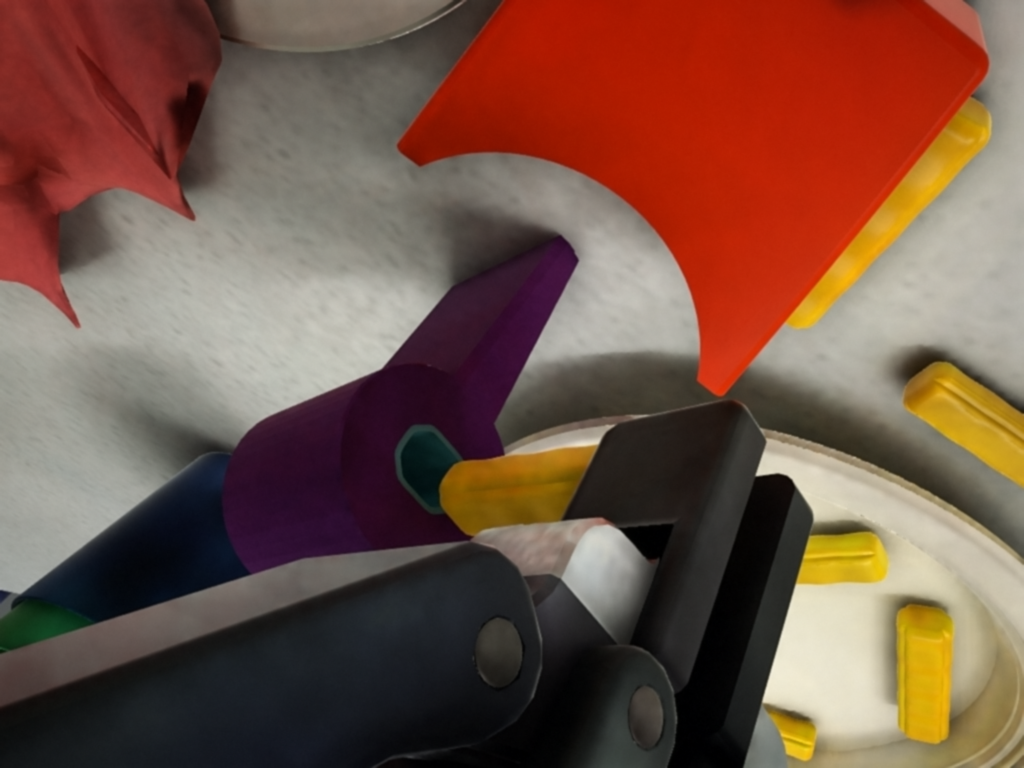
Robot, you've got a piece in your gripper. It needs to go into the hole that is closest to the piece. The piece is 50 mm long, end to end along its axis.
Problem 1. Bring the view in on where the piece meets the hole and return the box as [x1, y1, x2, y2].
[380, 400, 650, 670]
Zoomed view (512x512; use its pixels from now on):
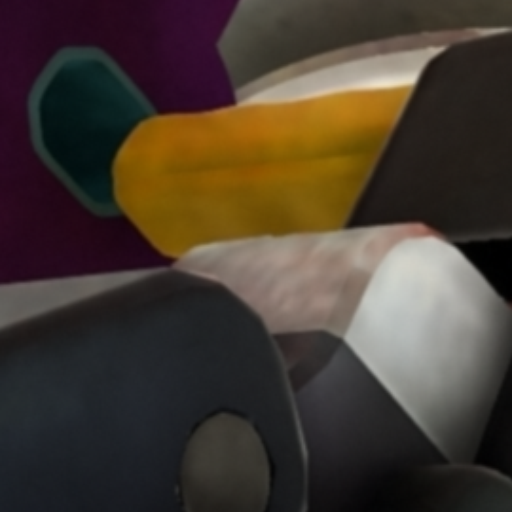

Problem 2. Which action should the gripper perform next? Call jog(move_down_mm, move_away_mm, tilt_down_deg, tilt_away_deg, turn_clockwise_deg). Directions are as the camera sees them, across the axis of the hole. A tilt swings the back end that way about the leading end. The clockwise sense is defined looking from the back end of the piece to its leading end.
jog(-6.4, 0.4, -5, 3, 0)

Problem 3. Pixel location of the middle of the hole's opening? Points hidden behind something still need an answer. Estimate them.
(98, 130)

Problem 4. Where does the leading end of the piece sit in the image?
(154, 188)

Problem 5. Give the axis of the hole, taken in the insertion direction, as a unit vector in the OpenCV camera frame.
[-0.71, 0.25, 0.66]

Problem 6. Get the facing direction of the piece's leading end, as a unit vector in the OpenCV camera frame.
[-0.69, 0.16, 0.71]

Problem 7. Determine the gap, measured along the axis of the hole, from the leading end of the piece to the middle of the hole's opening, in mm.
6 mm

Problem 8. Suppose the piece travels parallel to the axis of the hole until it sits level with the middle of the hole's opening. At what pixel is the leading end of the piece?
(111, 198)
